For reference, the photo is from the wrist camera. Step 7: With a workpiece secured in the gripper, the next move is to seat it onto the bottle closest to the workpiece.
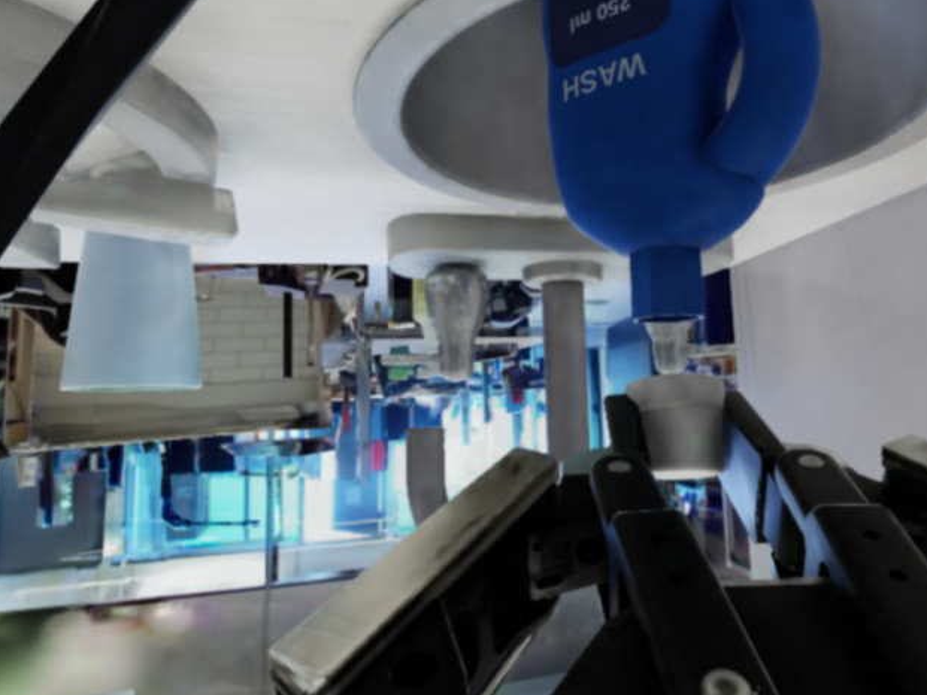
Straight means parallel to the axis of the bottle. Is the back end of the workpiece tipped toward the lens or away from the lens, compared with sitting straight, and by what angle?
Toward the lens, 13.0°
